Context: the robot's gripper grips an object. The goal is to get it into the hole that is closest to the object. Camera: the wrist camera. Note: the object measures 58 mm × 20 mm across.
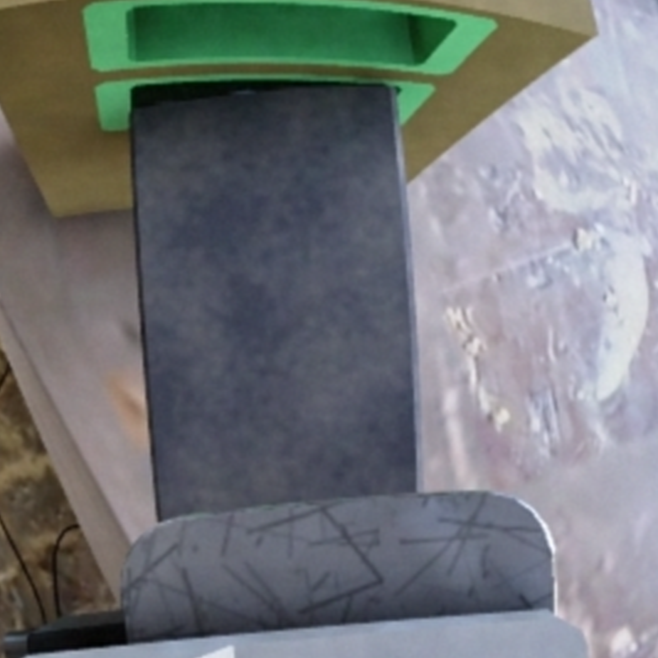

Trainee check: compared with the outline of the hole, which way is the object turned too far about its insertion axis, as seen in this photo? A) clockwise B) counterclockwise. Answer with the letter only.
B
